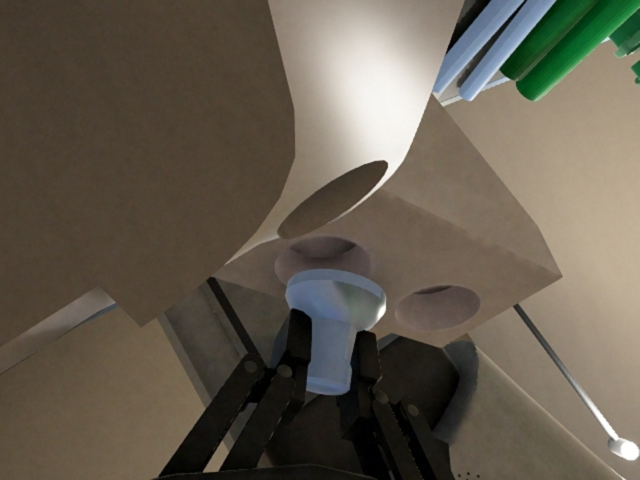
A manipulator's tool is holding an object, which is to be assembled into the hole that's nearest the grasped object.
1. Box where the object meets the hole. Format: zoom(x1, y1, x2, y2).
zoom(160, 190, 420, 450)
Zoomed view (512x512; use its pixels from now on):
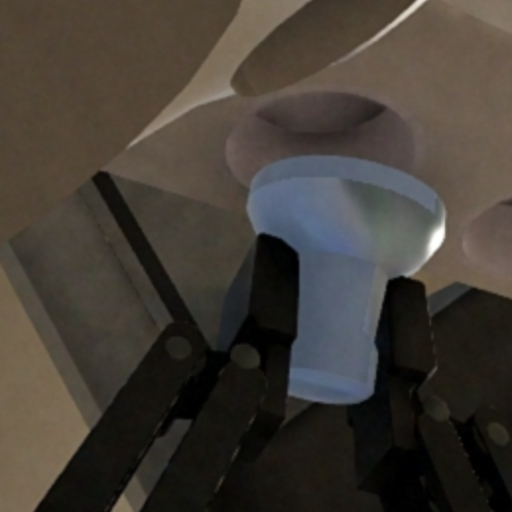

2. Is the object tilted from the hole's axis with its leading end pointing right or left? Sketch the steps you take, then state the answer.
Leading end at (347, 203)
30 mm back along its center line: (320, 372)
If it were straight, that would be at (355, 364)
The difference has a component of 35.3 px left
At about 6.32 px/mm, that's 35.3 / 6.32 = 5.6 mm
Its tail end leans asin(5.6 / 30) = 11° that way, so its leading end points right
Answer: Right

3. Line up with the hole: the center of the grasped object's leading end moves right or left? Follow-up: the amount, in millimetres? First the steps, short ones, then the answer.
Leading end at (347, 203), hole at (320, 154)
Gap along the axis ≈ 11.3 mm
Pushed straight in, it lands at (344, 153)
Its miss has a component of 23.6 px right
Scale that way ≈ 5.3 px/mm
Offset = 23.6 / 5.3 = 4.5 mm
Answer: 4.5 mm left

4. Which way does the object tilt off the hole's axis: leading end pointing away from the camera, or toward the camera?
Toward
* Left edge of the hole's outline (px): (226, 158)
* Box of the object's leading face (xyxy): [251, 155, 444, 244]
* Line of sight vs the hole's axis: 53 degrees
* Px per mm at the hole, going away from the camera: 3.2
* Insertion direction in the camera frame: [-0.02, -0.75, 0.66]
